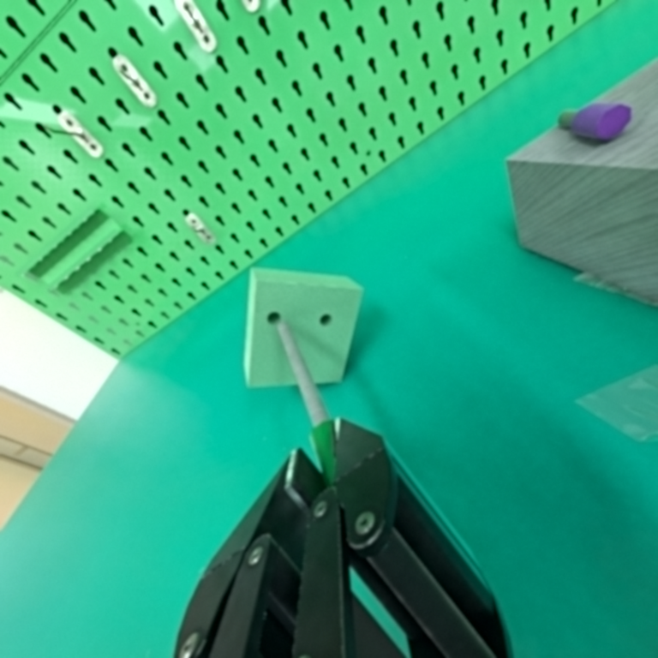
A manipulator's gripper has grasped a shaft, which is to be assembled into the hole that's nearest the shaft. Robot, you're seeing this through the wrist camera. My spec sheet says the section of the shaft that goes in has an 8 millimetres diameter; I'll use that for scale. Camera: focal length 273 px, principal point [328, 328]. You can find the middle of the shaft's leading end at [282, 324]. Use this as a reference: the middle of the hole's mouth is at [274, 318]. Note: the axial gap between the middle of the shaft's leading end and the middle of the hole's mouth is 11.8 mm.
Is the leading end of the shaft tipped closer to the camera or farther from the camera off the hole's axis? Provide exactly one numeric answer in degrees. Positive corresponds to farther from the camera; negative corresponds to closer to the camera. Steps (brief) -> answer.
If it were straight, the shaft would be seen about 27° from end-on
It's seen about 33° from end-on
Its rear end leans 33 - 27 = 6° farther from the camera, so its leading end points closer to the camera
So: -6
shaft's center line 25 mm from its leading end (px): [290, 343]
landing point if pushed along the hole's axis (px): [279, 317]
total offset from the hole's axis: 3.9 mm
